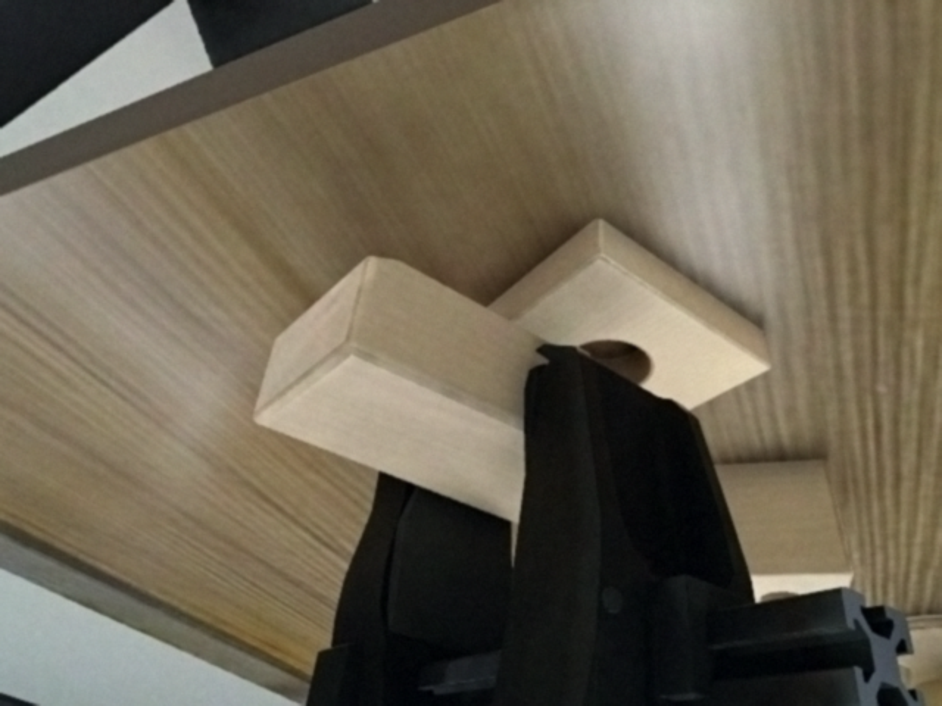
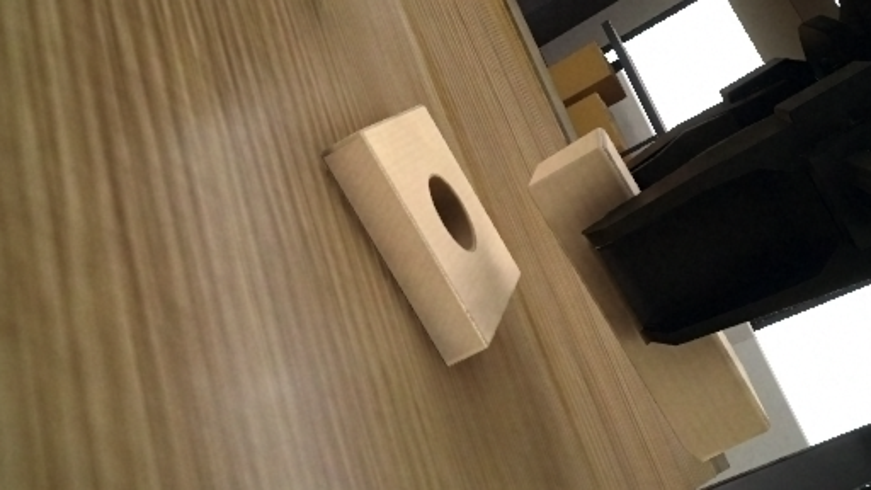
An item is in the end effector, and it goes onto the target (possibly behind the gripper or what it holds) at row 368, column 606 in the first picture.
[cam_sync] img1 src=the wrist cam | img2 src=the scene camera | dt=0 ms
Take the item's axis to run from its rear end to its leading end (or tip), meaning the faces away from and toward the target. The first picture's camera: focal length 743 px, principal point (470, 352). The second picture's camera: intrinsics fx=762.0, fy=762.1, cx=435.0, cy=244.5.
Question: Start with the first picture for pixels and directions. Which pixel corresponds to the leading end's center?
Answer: (485, 373)

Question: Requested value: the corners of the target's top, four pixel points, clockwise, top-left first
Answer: (447, 368), (598, 251), (776, 368), (612, 451)

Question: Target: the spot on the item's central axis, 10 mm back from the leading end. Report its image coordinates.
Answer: (479, 428)

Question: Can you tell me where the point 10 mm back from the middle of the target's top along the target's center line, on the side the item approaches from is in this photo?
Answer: (607, 410)

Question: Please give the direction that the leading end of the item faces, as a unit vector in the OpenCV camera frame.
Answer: [0.10, -0.84, 0.54]

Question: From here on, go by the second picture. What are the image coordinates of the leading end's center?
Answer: (608, 308)

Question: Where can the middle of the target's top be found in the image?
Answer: (453, 212)

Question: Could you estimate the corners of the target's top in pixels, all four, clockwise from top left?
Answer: (358, 128), (423, 101), (522, 274), (490, 351)

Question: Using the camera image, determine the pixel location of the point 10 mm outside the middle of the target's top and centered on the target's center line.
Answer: (494, 189)

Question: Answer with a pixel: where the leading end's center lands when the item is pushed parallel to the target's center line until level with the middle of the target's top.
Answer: (524, 345)

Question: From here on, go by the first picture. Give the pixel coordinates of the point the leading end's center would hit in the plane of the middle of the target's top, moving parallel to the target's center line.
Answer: (494, 287)

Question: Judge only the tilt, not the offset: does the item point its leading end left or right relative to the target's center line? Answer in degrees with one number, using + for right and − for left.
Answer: 1

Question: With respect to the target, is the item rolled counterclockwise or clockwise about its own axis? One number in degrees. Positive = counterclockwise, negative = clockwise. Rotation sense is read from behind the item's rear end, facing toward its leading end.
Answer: -1

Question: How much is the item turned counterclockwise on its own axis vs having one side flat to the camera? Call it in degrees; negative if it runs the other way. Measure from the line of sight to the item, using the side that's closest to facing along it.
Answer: -34

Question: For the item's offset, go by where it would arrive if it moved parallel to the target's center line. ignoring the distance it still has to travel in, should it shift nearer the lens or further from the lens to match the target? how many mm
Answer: further from the lens, 22.8 mm

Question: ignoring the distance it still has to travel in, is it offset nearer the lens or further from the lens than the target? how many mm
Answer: nearer the lens, 22.8 mm

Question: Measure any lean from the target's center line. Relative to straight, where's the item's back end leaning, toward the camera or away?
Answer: It's leaning away from the camera.

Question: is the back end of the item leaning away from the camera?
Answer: yes

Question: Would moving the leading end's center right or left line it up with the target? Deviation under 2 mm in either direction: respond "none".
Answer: right
